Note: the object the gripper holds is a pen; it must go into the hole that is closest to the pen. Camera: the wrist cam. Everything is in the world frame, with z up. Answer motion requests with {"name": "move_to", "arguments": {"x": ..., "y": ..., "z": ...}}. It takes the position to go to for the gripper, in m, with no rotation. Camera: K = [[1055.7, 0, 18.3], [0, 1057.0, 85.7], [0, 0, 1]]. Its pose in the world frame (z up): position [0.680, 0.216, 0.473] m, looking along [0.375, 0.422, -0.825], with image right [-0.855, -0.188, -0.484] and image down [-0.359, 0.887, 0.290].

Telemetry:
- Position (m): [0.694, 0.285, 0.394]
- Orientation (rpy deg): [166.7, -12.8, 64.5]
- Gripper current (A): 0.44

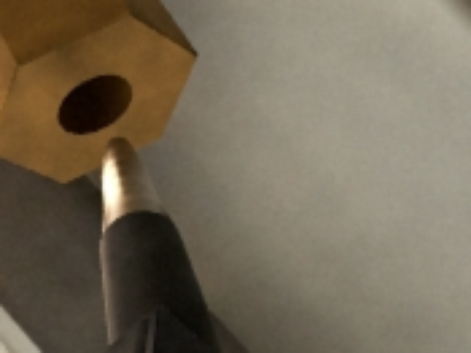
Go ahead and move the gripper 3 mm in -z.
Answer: {"name": "move_to", "arguments": {"x": 0.694, "y": 0.285, "z": 0.391}}

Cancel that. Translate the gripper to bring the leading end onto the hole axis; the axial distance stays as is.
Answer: {"name": "move_to", "arguments": {"x": 0.693, "y": 0.286, "z": 0.393}}
